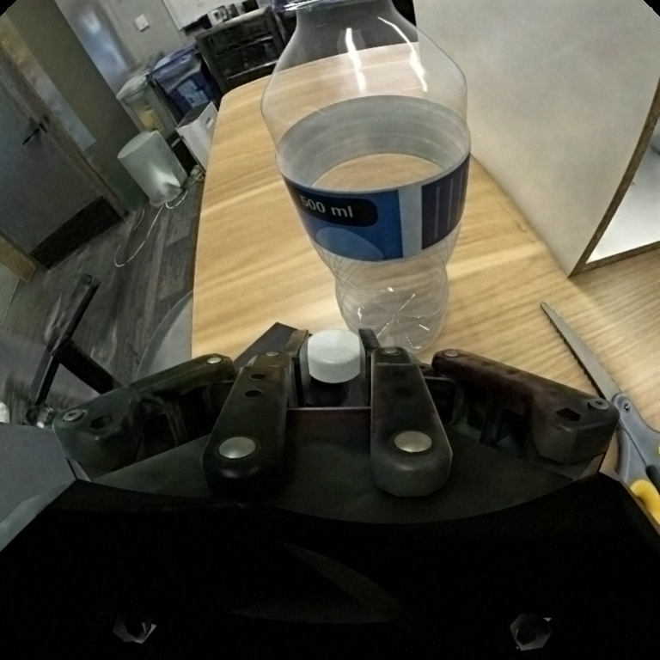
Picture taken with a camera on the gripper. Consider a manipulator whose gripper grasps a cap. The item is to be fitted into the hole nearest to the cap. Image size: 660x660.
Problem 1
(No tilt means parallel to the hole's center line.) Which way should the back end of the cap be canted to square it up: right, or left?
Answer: It should be canted right.
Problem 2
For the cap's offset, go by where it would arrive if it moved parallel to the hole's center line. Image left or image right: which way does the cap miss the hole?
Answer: Image right
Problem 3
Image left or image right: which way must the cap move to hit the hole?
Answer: Image left
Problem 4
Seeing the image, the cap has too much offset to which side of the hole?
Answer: The right
